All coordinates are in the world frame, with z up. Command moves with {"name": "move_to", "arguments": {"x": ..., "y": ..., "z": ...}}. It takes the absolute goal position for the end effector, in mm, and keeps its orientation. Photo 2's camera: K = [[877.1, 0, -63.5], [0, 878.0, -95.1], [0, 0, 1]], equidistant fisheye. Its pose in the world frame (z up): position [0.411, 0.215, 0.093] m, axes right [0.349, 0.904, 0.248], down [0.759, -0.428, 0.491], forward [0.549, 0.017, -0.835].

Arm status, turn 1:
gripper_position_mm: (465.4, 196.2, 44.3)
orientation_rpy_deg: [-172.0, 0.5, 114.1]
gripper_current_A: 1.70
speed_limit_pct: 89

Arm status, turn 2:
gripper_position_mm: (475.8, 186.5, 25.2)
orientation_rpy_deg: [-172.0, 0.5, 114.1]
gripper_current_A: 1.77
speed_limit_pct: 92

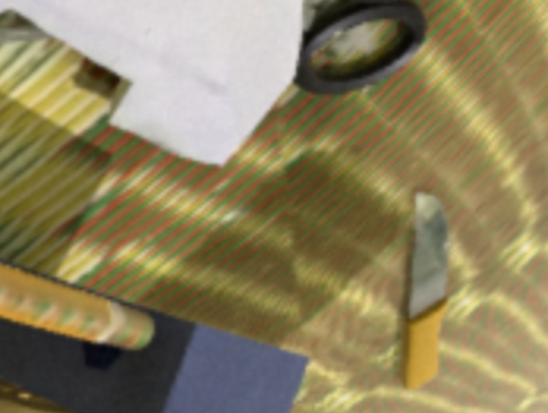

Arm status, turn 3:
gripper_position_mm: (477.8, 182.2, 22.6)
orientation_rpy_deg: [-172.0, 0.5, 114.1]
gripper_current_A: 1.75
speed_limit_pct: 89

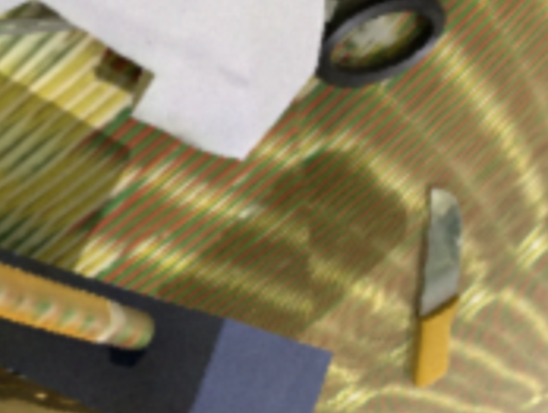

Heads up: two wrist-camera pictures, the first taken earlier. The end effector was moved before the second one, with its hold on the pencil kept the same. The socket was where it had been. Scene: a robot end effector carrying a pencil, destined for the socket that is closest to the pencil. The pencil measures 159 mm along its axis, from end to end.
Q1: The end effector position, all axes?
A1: (477.8, 182.2, 22.6)
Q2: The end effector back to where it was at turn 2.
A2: {"name": "move_to", "arguments": {"x": 475.8, "y": 186.5, "z": 25.2}}
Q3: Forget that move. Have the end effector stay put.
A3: {"name": "move_to", "arguments": {"x": 477.8, "y": 182.2, "z": 22.6}}
